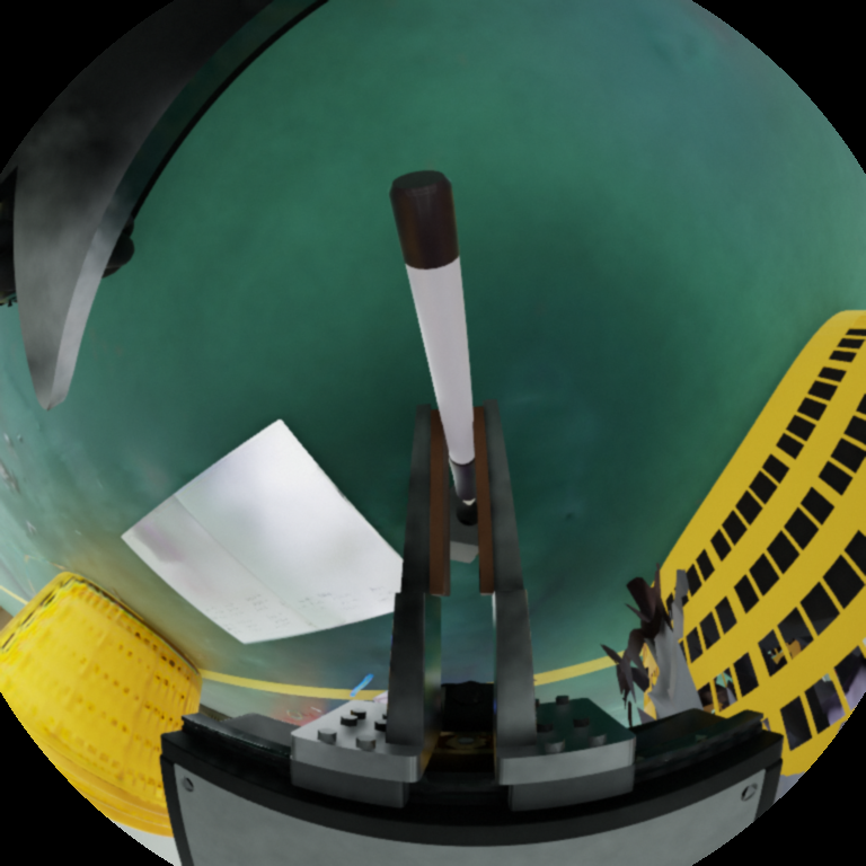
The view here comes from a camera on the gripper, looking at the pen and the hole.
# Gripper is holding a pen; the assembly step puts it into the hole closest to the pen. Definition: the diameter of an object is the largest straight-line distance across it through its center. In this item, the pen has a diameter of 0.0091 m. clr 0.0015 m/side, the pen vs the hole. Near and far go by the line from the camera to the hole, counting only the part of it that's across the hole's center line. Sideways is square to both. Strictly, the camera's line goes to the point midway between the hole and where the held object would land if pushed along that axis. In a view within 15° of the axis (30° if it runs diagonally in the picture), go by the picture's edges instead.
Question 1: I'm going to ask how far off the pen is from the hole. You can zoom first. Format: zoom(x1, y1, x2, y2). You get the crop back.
zoom(410, 440, 530, 560)
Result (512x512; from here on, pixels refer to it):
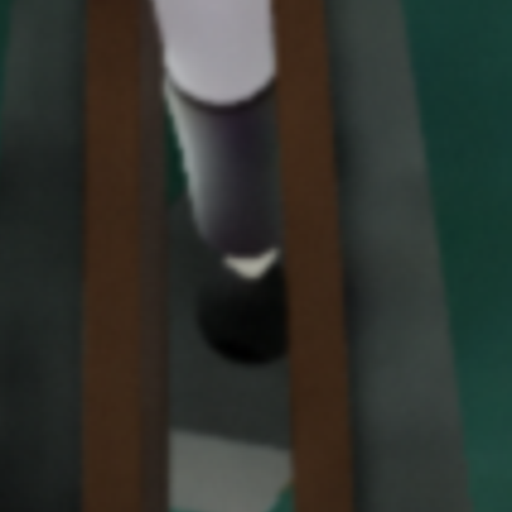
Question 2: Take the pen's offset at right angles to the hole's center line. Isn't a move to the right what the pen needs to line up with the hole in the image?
Yes
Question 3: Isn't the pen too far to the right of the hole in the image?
No
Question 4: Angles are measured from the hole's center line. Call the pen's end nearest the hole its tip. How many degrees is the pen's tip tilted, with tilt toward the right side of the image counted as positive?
7°
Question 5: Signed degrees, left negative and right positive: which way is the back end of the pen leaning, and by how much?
-7°
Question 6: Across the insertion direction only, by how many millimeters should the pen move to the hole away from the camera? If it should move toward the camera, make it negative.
-3.5 mm
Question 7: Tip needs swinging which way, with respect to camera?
Toward the camera.
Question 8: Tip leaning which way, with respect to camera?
Away from the camera.
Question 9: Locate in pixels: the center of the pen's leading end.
(253, 274)
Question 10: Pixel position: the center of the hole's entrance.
(252, 310)
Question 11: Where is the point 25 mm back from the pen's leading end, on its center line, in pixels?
(242, 200)
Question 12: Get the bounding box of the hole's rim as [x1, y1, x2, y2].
[195, 257, 308, 364]
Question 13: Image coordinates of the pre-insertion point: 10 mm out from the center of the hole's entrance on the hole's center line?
(262, 283)
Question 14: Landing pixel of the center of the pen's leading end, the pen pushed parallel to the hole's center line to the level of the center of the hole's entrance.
(252, 277)
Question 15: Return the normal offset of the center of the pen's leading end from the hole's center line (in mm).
3.7
